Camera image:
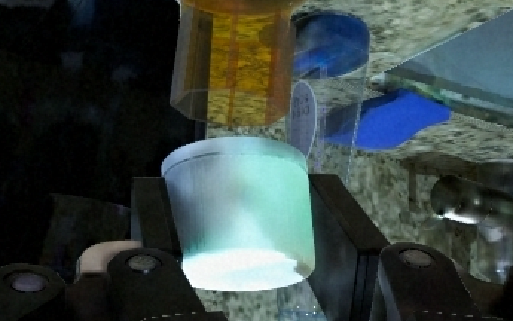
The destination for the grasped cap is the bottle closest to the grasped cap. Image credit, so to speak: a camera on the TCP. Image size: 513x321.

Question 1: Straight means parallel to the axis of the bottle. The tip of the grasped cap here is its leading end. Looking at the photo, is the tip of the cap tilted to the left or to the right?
To the left.
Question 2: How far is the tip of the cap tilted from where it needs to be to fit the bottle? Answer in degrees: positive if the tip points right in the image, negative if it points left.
-7.1°
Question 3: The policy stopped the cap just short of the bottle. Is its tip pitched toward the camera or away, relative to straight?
Its tip is pitched away from the camera.
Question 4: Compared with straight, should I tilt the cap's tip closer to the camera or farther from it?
Closer to the camera.
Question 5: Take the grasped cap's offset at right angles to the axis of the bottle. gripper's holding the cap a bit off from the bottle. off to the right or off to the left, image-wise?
to the right
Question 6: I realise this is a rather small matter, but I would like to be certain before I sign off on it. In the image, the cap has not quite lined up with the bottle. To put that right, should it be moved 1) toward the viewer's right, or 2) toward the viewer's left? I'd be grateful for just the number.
2
